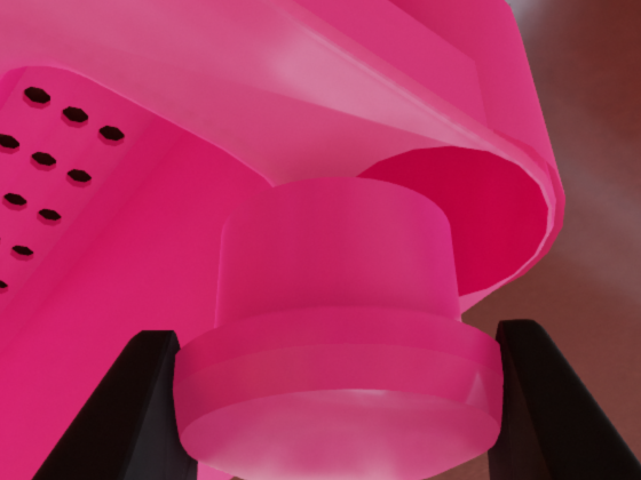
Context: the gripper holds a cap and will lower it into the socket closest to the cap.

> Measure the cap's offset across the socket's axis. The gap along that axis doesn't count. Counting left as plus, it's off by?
10 mm

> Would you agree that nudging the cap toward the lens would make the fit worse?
Yes

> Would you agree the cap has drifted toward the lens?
Yes

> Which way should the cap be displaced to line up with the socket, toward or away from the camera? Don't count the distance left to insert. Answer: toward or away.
away

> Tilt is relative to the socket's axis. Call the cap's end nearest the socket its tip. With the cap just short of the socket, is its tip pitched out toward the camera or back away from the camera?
Out toward the camera
